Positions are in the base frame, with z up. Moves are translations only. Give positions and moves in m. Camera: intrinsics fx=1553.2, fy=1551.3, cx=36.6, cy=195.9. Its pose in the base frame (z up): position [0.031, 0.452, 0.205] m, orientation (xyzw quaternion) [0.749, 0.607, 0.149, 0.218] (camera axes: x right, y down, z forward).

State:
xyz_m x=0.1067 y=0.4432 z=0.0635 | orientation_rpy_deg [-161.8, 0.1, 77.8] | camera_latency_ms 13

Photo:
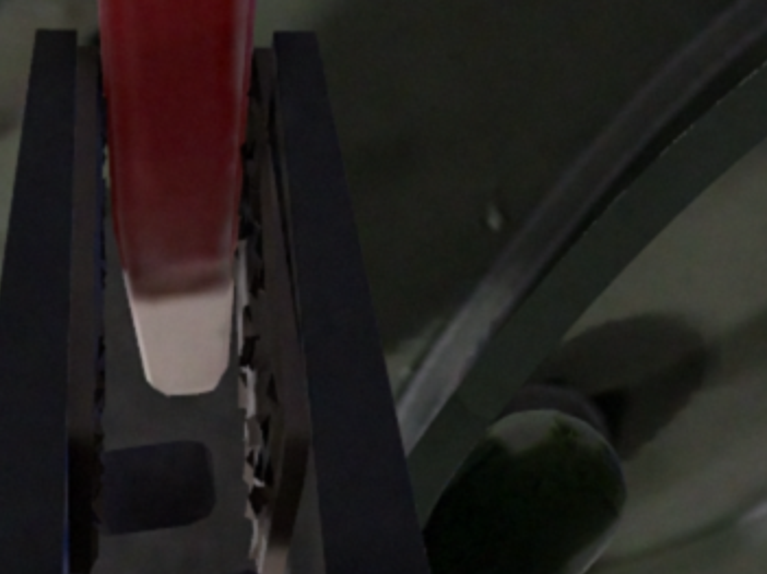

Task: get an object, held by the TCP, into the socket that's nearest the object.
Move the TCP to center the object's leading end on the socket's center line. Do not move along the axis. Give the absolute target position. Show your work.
Now at x=0.1067 y=0.4432 z=0.0635
Move by x=0.0000 y=-0.0072 z=-0.0009
x: 0.1067 + 0.0000 = 0.1067
y: 0.4432 - 0.0072 = 0.4360
z: 0.0635 - 0.0009 = 0.0626
Answer: x=0.1067 y=0.4360 z=0.0626
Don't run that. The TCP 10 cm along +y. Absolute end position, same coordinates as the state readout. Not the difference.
x=0.1067 y=0.5432 z=0.0635
